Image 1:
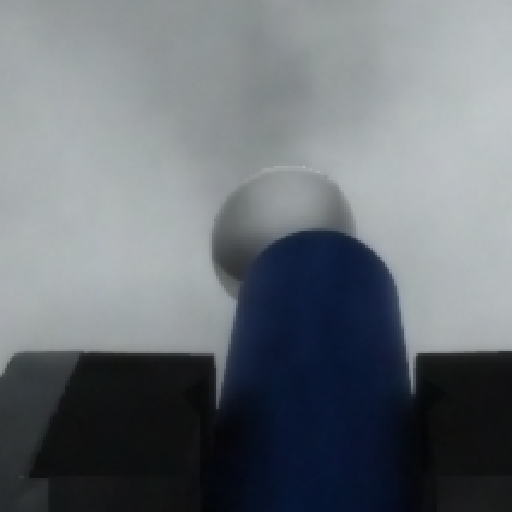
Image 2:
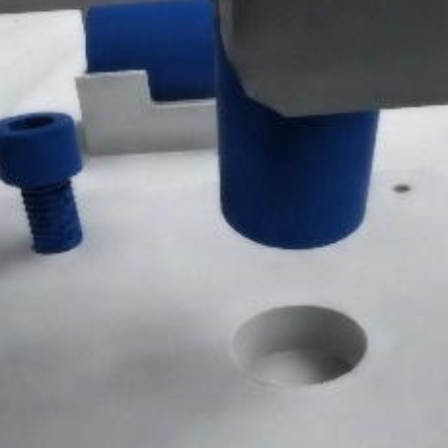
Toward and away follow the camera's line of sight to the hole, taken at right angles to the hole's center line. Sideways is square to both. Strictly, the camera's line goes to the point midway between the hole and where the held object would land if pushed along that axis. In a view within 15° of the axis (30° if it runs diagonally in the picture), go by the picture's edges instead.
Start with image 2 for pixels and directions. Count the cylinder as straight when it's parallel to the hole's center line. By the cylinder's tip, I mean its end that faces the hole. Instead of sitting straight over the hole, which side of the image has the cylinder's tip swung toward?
Left
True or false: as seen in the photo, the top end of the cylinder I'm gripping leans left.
False
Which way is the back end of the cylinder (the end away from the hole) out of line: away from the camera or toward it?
Toward it
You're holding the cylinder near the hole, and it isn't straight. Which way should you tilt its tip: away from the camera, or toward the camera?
toward
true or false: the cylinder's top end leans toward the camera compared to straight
true
